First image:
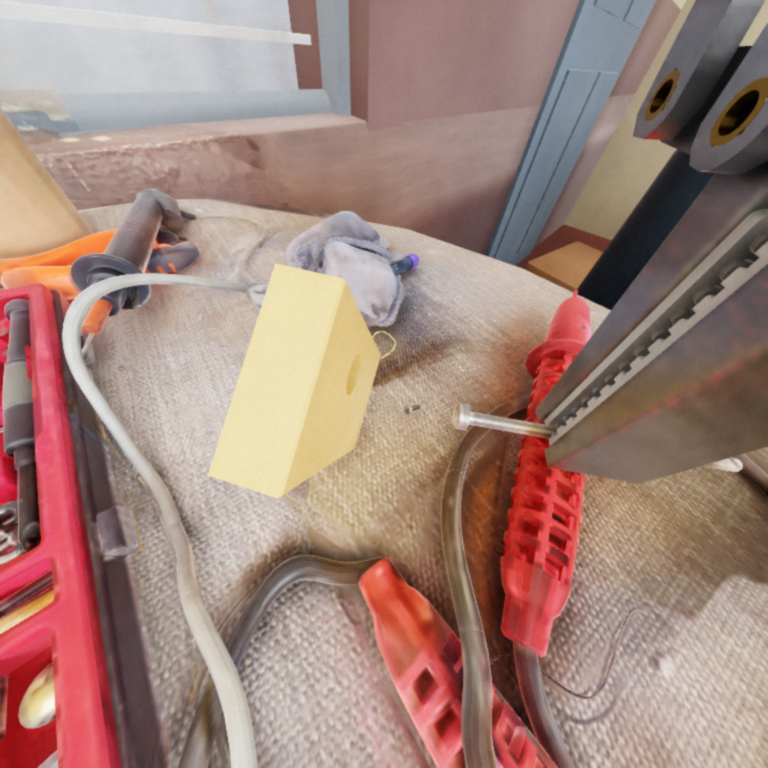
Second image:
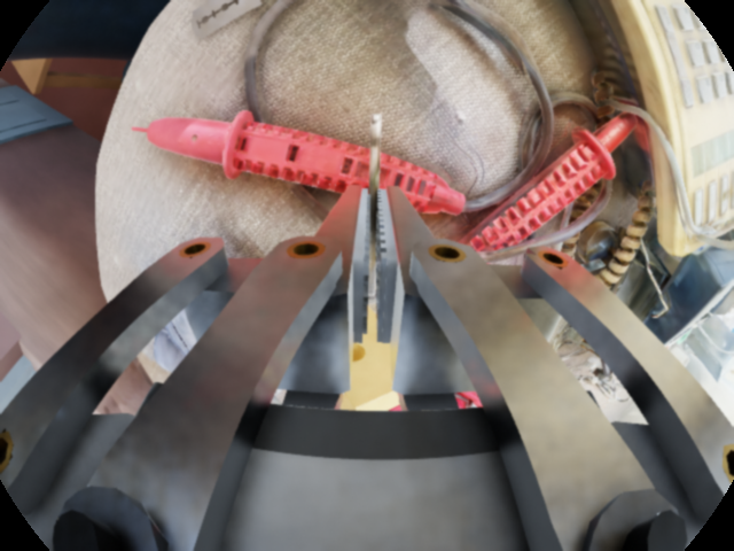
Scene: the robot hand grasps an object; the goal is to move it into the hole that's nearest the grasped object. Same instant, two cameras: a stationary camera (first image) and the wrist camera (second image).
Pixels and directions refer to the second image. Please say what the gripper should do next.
Tilt the object's tail end 5.9° right, pivoting on its leading end. Shift the object 5 mm left. Then push it straight in.
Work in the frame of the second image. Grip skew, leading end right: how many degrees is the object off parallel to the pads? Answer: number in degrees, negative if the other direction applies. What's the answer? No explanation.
0.0
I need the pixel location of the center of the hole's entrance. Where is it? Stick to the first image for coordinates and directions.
[353, 374]
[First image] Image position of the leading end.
[453, 415]
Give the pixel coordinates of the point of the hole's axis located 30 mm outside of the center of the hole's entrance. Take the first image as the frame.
[453, 400]
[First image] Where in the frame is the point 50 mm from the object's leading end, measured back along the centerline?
[642, 448]
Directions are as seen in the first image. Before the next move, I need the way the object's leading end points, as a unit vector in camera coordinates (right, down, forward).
[-0.98, -0.17, 0.06]
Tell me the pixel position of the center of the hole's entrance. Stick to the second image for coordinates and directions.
[352, 351]
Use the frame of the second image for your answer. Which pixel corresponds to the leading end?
[370, 301]
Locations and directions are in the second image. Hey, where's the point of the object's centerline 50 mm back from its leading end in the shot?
[374, 181]
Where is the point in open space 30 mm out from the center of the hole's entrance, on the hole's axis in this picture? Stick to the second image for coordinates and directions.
[359, 301]
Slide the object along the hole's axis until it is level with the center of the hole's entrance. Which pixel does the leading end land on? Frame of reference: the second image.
[362, 352]
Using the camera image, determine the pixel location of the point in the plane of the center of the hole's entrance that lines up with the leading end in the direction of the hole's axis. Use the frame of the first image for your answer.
[348, 386]
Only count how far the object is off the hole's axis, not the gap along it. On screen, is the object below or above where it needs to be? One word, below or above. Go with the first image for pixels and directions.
below
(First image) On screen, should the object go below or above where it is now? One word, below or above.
above
